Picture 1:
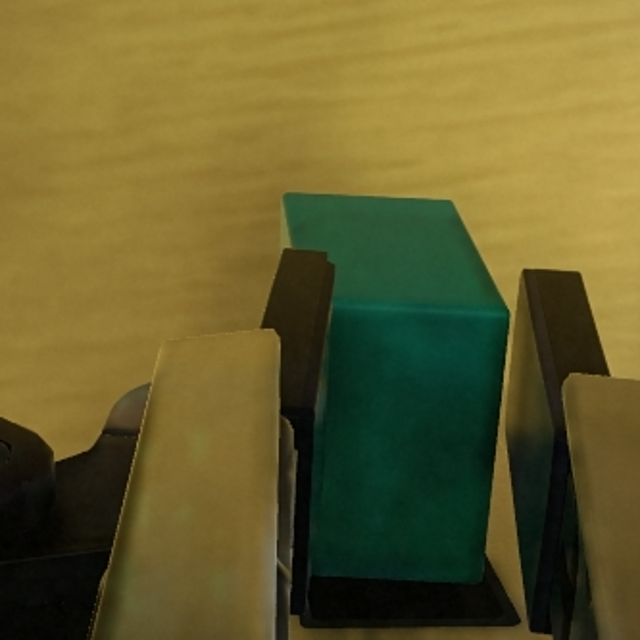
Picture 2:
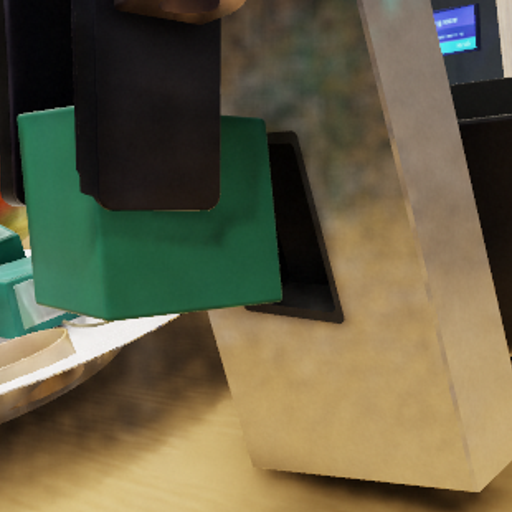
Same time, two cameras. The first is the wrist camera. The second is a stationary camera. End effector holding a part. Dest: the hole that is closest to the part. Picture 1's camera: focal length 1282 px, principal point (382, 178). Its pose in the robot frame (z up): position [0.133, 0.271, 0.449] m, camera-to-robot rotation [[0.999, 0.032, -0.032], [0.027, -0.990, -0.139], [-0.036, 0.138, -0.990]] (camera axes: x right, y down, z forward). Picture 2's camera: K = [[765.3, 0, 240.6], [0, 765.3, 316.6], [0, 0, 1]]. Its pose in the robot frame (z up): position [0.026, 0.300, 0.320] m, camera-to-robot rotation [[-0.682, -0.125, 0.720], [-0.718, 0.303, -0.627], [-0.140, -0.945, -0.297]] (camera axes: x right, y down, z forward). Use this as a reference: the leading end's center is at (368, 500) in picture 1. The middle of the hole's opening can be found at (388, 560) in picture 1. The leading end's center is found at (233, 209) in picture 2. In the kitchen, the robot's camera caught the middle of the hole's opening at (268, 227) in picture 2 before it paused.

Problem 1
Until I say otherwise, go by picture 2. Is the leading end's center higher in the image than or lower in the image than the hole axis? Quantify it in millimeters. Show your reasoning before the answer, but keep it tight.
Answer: Leading end at (233, 209), hole at (268, 227)
Gap along the axis ≈ 10.7 mm
Pushed straight in, it lands at (272, 196)
Its miss has a component of 28.2 px toward the top of the picture
Scale that way ≈ 5.31 px/mm
Offset = 28.2 / 5.31 = 5.3 mm
So: 5.3 mm higher
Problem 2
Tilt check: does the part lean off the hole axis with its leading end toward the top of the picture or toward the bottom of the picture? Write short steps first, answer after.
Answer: Leading end at (233, 209)
30 mm back along its center line: (86, 205)
If it were straight, that would be at (98, 251)
The difference has a component of 47.9 px toward the top of the picture
At about 6.65 px/mm, that's 47.9 / 6.65 = 7.2 mm
Its rear end leans asin(7.2 / 30) = 14° that way, so its leading end points toward the bottom of the picture
So: Down
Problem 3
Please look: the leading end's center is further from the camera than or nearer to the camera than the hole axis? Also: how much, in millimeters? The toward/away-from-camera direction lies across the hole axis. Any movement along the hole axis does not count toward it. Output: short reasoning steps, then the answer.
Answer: Picture 2: leading end at (233, 209), hole at (268, 227)
Picture 1: leading end at (368, 500), hole at (388, 560)
Let g be the gap along the axis, d the offset away from picture 2's camera, and s the offset downward in picture 2
s ≈ -5.3 mm
In picture 2 it looks 4.8 mm out along the axis: 0.69 g + 0.72 d + 0.02 s = 4.8
In picture 1 it looks -2.3 mm across the axis (right is positive): 0.98 d - 0.21 s = -2.3
Solving: g = 10.7 mm, d = -3.5 mm
So: 3.5 mm nearer
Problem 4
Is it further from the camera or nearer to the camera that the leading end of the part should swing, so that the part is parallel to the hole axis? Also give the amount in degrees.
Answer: 1° further
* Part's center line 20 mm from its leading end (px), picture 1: (373, 357)
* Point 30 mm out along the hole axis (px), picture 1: (382, 334)
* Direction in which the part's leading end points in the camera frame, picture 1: [-0.03, 0.93, 0.36]
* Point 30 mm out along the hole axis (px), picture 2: (149, 269)
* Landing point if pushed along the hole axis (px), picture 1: (371, 582)
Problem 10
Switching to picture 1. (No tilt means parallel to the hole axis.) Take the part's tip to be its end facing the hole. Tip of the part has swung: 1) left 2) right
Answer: 1
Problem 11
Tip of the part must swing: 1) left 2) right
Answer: 2
